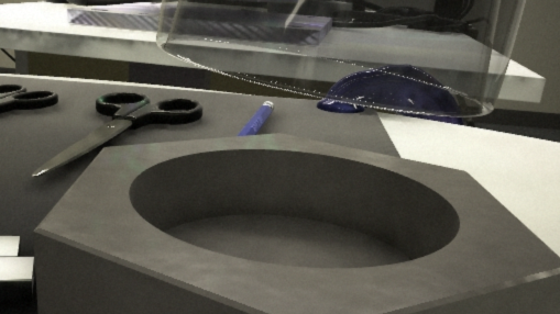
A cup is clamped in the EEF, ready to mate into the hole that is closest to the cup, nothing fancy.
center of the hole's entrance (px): (290, 194)
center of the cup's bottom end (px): (319, 72)
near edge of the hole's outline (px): (280, 264)
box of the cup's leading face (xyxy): [156, 39, 491, 118]
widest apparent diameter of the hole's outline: 331 px
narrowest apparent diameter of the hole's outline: 114 px
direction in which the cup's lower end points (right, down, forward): [-0.17, 0.93, 0.34]
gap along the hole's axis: 31 mm
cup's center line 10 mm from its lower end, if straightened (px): (324, 28)
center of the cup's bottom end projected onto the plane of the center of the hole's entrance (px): (305, 197)
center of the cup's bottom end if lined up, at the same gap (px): (303, 70)

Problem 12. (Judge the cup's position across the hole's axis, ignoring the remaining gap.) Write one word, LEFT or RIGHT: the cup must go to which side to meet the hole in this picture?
LEFT

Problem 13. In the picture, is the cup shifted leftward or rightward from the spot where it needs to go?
It's shifted rightward.

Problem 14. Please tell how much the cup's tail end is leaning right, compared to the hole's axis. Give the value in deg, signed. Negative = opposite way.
7

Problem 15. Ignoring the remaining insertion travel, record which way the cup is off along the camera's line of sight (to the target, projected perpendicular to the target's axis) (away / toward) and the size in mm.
Toward, 1 mm

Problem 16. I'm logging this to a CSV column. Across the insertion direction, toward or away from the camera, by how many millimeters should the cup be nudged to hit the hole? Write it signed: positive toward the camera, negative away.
-1

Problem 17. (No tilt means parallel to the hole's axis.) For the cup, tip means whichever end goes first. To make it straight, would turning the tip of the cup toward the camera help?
No

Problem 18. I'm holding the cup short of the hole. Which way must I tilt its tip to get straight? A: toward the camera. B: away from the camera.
B
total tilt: 7 deg
